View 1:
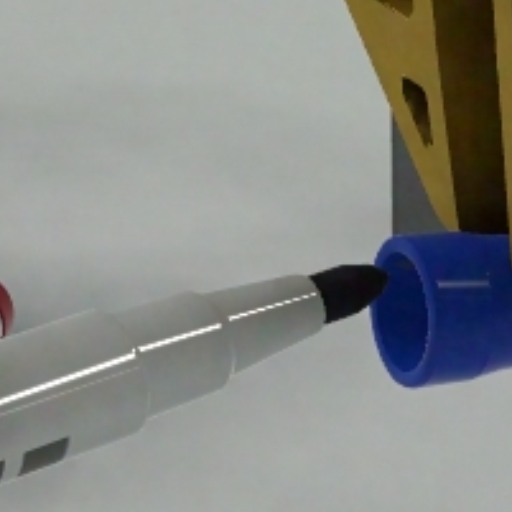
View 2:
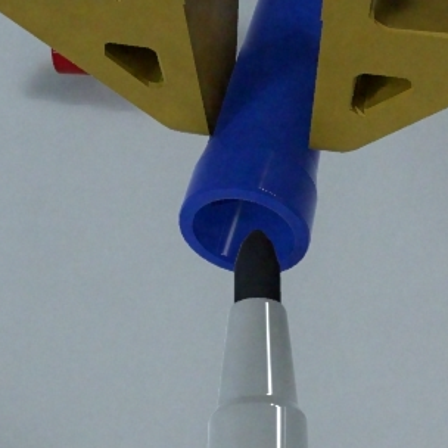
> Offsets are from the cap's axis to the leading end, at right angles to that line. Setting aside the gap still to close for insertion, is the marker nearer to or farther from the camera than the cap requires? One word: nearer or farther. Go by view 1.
nearer

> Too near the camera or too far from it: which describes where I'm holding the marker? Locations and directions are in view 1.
Too near the camera.

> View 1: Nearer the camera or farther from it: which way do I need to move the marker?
Farther from it.

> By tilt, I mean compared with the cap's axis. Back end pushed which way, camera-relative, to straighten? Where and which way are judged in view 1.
Away from the camera.

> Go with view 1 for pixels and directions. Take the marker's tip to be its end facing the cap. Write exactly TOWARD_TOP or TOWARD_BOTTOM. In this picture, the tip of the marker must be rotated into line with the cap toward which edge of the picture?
TOWARD_BOTTOM

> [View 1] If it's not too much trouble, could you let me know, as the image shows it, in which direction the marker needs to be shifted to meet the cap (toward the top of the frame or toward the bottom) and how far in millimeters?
Toward the bottom of the frame, 3 mm
